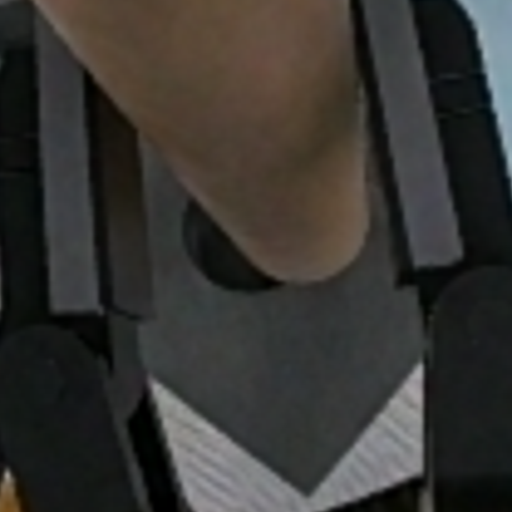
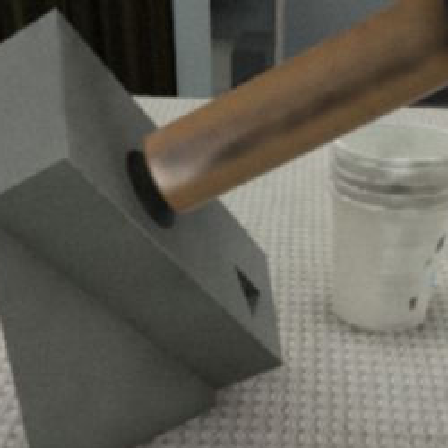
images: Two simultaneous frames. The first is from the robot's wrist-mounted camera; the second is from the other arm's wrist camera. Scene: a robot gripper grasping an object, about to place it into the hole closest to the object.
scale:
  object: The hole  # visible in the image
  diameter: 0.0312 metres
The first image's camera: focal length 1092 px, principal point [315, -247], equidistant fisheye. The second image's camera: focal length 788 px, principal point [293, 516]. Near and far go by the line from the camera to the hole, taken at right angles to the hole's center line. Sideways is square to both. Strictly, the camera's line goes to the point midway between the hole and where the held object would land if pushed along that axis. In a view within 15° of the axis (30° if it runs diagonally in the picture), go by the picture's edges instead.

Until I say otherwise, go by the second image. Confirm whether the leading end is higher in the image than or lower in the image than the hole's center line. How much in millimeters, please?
2.3 mm higher
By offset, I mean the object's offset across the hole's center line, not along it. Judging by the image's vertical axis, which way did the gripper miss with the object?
Up
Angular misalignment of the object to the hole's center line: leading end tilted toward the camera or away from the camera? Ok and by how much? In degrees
0°
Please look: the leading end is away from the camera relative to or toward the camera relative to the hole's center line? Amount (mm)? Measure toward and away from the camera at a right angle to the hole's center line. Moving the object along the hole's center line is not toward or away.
12.8 mm toward
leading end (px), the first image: [301, 220]
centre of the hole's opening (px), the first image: [249, 227]
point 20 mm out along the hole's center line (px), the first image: [238, 213]
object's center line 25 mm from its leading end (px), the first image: [293, 200]
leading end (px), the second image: [164, 175]
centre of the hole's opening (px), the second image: [151, 190]
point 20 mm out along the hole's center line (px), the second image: [195, 167]
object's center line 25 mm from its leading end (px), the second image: [223, 145]
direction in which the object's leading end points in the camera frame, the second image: [-0.89, 0.27, 0.36]
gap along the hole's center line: 12.3 mm
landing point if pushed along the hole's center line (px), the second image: [137, 189]
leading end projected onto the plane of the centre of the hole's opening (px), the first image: [305, 228]
